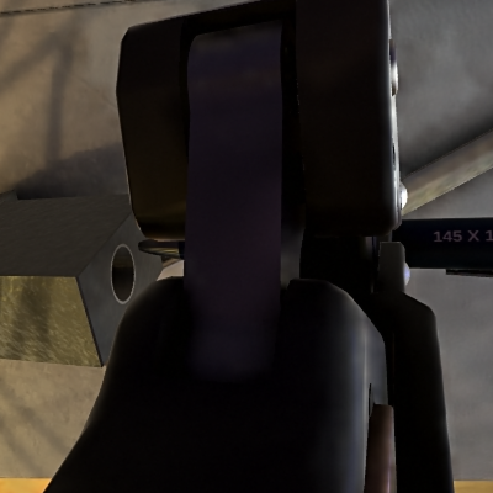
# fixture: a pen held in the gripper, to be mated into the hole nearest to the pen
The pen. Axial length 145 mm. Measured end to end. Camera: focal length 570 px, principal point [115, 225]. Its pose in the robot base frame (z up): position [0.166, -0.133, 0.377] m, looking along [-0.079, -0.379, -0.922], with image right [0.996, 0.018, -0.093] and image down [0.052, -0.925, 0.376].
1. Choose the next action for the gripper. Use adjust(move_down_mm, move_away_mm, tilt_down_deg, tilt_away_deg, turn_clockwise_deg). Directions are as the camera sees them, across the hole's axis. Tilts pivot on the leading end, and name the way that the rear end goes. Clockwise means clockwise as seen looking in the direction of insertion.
adjust(8.4, -2.5, 0, 1, 0)
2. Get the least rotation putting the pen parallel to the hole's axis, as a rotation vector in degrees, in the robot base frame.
[0, 1, 0]
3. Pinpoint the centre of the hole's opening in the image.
[123, 273]
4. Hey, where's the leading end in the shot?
[140, 246]
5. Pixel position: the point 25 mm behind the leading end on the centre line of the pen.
[219, 245]
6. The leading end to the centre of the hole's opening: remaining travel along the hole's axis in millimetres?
4.5 mm
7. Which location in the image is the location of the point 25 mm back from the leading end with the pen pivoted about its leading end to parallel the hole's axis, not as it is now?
[220, 245]
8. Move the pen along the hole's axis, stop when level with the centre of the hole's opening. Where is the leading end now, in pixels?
[126, 246]
